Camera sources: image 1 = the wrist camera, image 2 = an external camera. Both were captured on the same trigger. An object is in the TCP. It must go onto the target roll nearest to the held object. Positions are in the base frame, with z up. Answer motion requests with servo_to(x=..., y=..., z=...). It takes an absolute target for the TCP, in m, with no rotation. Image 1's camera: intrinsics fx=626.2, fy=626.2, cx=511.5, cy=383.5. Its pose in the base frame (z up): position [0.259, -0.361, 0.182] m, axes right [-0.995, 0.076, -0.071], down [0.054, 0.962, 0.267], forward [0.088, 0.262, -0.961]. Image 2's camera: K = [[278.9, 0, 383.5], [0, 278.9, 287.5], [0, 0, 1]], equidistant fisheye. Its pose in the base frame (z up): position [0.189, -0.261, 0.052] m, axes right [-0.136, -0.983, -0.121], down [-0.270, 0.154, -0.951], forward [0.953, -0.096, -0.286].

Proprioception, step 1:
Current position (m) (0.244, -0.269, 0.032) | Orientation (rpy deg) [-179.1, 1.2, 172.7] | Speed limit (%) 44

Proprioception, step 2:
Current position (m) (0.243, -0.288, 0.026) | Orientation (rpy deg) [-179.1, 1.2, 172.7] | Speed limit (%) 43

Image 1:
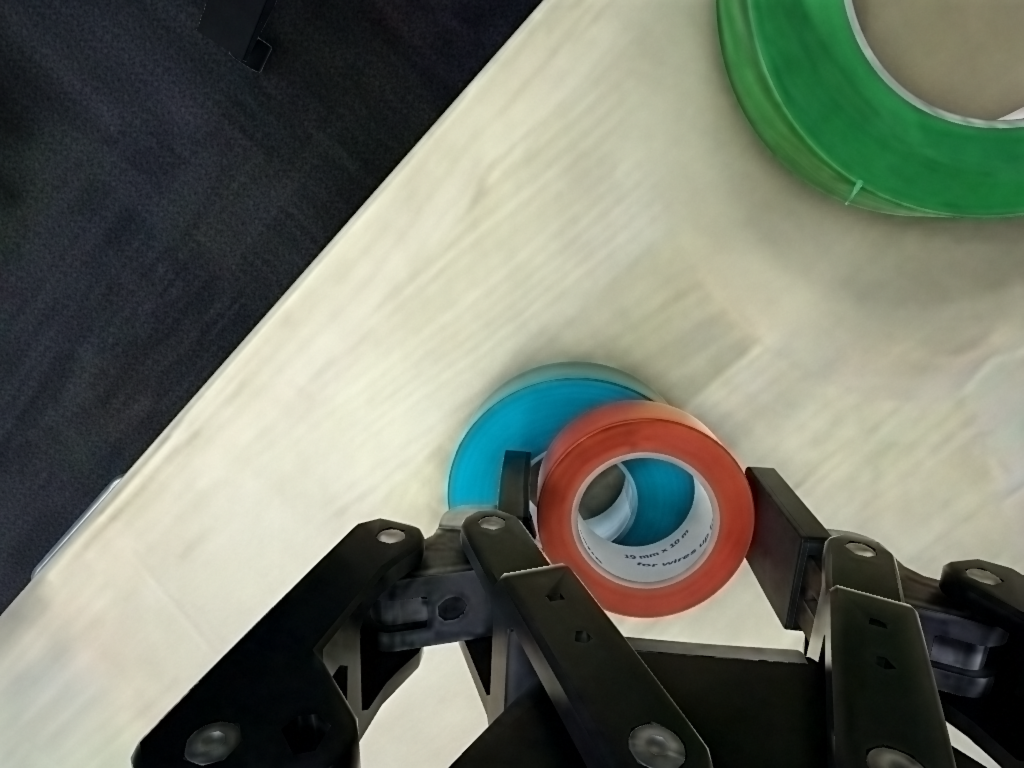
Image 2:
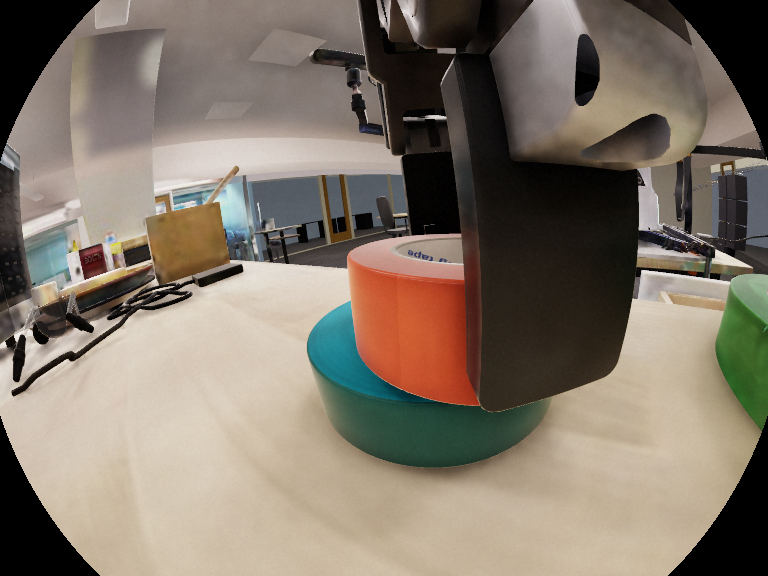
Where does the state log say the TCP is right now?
(0.243, -0.288, 0.026)
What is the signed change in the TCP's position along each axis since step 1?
(-0.001, -0.019, -0.006)
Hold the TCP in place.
servo_to(x=0.243, y=-0.288, z=0.026)
